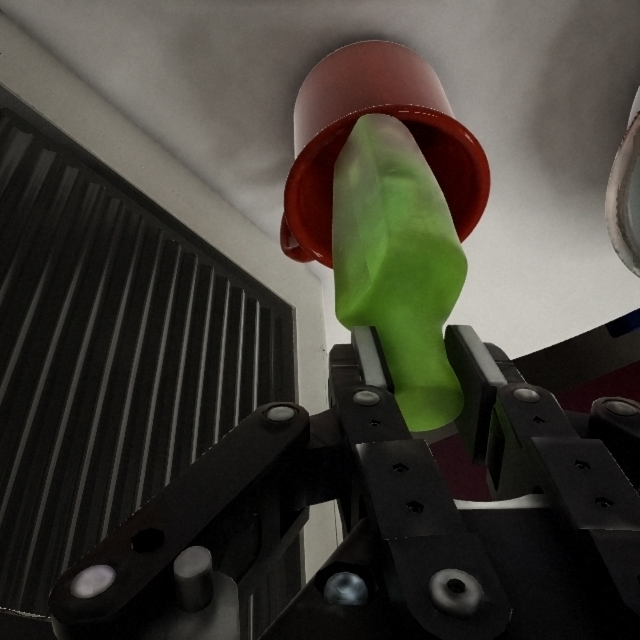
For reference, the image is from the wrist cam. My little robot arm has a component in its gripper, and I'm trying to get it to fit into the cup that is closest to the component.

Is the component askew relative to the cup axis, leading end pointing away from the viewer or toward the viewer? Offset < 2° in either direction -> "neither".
neither
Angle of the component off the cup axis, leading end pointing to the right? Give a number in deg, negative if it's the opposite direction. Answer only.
0
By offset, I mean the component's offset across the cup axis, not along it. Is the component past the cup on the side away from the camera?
No
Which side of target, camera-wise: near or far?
Near.
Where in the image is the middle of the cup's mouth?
[387, 204]
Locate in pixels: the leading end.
[371, 151]
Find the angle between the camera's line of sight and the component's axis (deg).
32°
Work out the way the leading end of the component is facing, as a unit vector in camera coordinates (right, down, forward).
[-0.05, -0.73, 0.68]
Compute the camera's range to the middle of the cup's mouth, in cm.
26.8 cm
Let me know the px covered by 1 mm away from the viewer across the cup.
1.8
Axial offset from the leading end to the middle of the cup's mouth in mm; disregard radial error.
9 mm
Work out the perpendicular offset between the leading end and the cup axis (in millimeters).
35 mm
